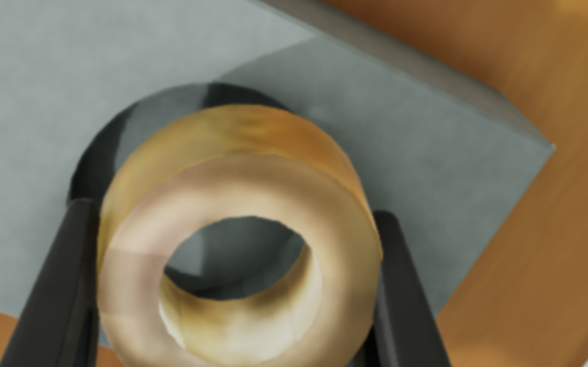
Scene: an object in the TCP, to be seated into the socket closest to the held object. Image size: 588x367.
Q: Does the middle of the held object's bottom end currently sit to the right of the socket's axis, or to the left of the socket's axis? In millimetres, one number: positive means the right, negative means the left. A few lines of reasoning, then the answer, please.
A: Leading end at (229,235), socket at (196,211)
Gap along the axis ≈ 13.9 mm
Pushed straight in, it lands at (223,196)
Its miss has a component of 28.6 px to the right
Scale that way ≈ 5.63 px/mm
Offset = 28.6 / 5.63 = 5.1 mm
So: 5.1

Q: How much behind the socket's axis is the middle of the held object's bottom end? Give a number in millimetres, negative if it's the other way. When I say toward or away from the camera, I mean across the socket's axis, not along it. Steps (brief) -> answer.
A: Leading end at (229,235), socket at (196,211)
Gap along the axis ≈ 13.9 mm
Pushed straight in, it lands at (223,196)
Its miss has a component of 11.5 px toward the viewer
Scale that way ≈ 4.97 px/mm
Offset = 11.5 / 4.97 = 2.3 mm
So: -2.3

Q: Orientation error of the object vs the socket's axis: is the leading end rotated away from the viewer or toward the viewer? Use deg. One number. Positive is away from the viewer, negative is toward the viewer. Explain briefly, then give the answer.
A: Leading end at (229,235)
10 mm back along its center line: (229,267)
If it were straight, that would be at (234,267)
The difference has a component of 0.3 px toward the viewer
At about 5.53 px/mm, that's 0.3 / 5.53 = 0.1 mm
Its back end leans asin(0.1 / 10) = 1° that way, so its leading end points away from the viewer
So: 1
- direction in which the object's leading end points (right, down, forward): [-0.04, -0.49, 0.87]
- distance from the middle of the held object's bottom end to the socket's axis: 5.6 mm
